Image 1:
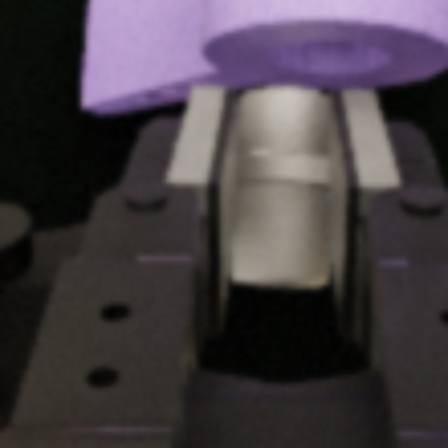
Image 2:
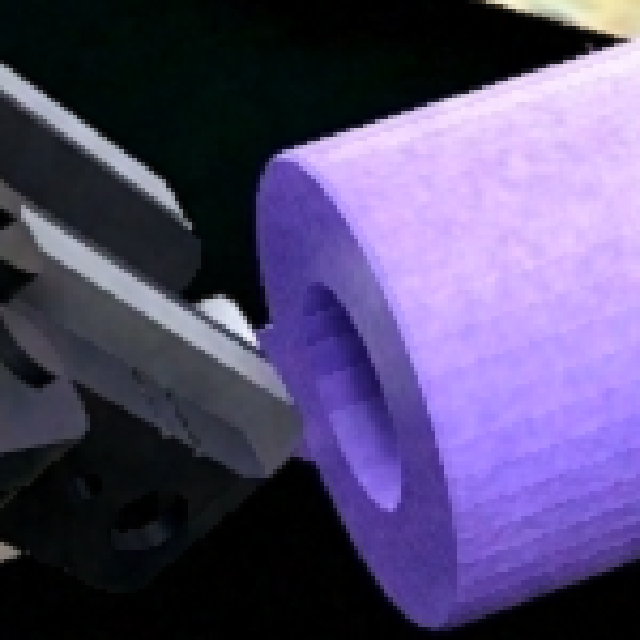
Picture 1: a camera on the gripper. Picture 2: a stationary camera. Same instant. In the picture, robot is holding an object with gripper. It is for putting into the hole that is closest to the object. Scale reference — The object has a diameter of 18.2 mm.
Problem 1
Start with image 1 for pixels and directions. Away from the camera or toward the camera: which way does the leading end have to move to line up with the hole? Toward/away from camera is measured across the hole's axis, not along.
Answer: Toward

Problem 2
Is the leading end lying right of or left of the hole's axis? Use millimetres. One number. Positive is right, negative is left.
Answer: -7
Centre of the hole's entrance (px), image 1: (328, 58)
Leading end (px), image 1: (285, 97)
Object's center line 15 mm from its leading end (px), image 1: (283, 188)
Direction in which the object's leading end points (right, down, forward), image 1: [0.03, -0.96, 0.26]
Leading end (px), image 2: (252, 379)
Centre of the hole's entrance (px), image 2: (351, 397)
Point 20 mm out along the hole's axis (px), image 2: (125, 475)
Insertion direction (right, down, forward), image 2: [0.91, -0.33, 0.24]
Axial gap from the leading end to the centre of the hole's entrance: 6 mm
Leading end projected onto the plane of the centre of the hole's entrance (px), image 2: (320, 356)
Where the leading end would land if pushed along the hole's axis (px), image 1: (287, 60)

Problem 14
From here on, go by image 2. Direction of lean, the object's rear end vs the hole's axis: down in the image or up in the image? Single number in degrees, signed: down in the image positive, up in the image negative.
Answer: -0.6
